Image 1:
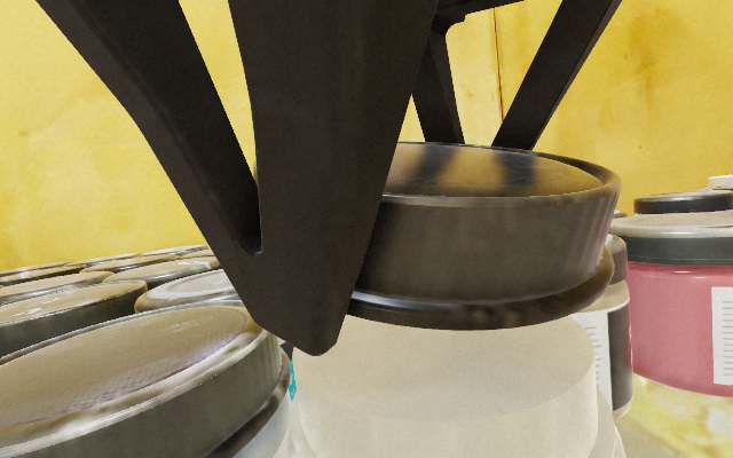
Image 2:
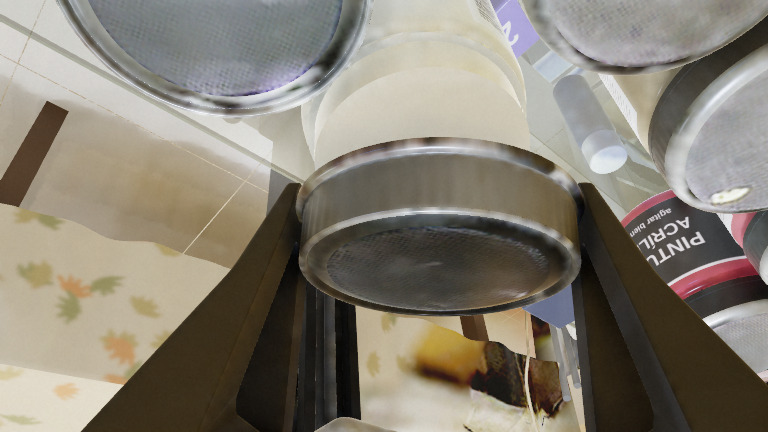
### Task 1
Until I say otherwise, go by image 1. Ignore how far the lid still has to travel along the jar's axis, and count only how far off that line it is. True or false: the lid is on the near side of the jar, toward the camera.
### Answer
False
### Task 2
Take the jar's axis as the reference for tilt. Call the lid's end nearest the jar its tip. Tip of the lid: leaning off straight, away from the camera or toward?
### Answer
Away
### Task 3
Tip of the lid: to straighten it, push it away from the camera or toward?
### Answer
Toward
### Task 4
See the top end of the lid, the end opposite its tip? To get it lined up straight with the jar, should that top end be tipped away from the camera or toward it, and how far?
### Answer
Away from the camera, 15 degrees.
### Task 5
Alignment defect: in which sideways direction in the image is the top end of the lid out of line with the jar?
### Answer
Right
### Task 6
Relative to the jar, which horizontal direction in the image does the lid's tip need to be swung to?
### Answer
Right
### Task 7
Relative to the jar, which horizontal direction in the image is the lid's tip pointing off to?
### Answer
Left
